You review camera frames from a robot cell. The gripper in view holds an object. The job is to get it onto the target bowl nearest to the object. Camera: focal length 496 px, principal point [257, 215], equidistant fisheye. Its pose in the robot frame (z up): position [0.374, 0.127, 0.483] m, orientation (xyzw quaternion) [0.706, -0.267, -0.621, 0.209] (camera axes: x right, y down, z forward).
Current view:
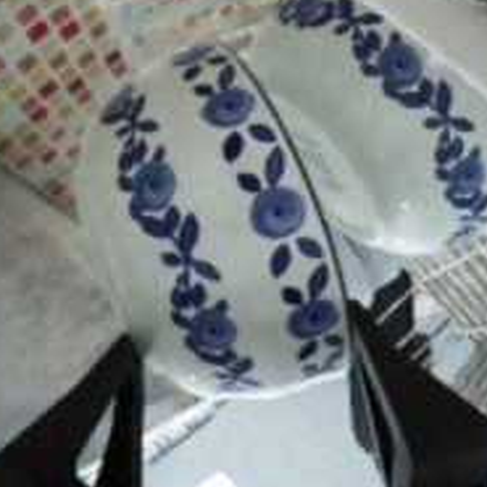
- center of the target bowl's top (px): [312, 170]
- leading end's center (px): [265, 210]
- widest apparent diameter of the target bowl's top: 205 px
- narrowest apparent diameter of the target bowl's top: 59 px
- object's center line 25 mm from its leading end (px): [211, 232]
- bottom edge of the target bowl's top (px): [375, 249]
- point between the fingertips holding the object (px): [239, 330]
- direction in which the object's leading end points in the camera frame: [0.91, -0.37, 0.18]
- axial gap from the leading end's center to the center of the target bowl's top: 28 mm
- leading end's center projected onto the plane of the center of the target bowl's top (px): [313, 170]
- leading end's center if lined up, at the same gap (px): [263, 209]
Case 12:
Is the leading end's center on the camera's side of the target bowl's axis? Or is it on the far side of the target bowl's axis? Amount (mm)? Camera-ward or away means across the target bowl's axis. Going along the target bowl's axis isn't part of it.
Can't tell exactly from this view: somewhere between 4 mm to the camera's side and 14 mm to the far side. I'd look again from closer, or from another side.
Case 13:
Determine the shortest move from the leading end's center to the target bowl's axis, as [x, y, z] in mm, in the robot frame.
[-1.0, 0.7, 0.0]
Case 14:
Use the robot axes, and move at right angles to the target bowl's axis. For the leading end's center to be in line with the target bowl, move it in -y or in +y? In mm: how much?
1 mm +y
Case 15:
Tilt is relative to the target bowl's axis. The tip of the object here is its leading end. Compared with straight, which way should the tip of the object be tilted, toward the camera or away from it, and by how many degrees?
Toward the camera, 3°
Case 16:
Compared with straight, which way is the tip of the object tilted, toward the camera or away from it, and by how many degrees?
Away from the camera, 3°
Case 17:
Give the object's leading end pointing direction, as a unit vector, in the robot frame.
[-0.06, -0.29, -0.96]
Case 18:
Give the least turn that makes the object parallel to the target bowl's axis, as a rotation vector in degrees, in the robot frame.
[17, -4, 0]
